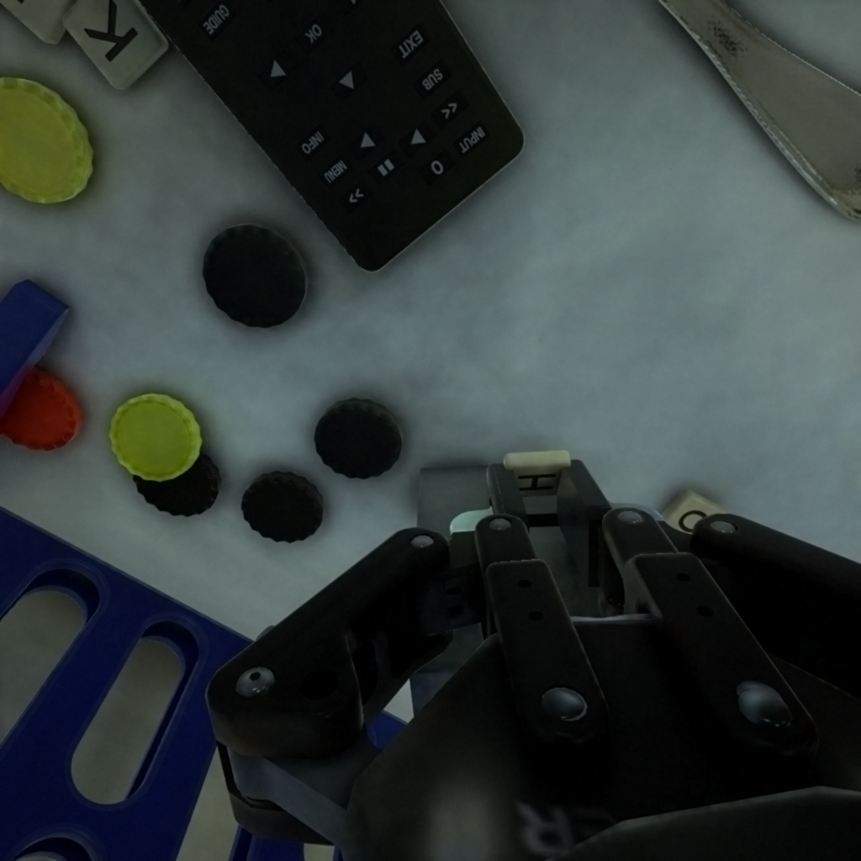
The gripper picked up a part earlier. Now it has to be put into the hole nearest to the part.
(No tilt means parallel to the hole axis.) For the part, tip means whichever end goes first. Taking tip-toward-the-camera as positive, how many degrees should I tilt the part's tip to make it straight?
23.6 degrees

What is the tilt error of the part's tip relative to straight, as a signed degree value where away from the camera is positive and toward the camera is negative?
+23.6°

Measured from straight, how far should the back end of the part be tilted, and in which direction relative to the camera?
23.6°, away from the camera

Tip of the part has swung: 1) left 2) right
1

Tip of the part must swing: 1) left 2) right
2

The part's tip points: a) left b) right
a
